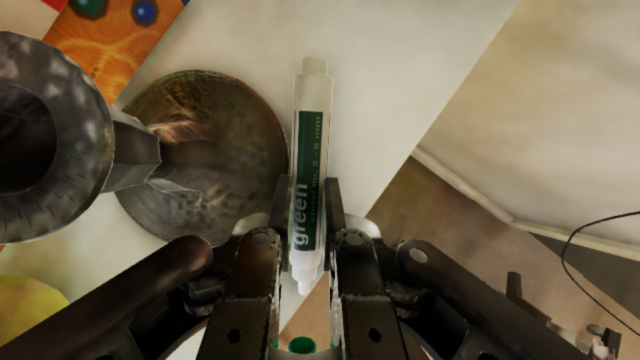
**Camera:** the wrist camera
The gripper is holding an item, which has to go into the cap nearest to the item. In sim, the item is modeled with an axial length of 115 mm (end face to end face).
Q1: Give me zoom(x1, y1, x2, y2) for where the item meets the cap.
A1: zoom(210, 170, 400, 360)
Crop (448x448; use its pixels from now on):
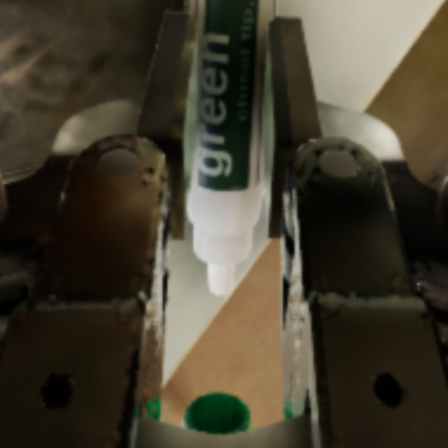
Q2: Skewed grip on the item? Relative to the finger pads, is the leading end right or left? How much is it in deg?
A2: 0°
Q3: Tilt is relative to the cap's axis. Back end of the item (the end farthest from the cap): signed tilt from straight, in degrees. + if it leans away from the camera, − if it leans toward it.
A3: -12°
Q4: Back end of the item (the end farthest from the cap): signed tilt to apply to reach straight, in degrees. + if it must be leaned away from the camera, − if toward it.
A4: 12°
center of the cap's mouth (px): [217, 413]
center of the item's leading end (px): [220, 295]
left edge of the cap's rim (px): [188, 413]
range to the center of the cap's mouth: 16.0 cm
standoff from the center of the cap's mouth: 27.3 mm
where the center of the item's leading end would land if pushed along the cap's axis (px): [215, 413]
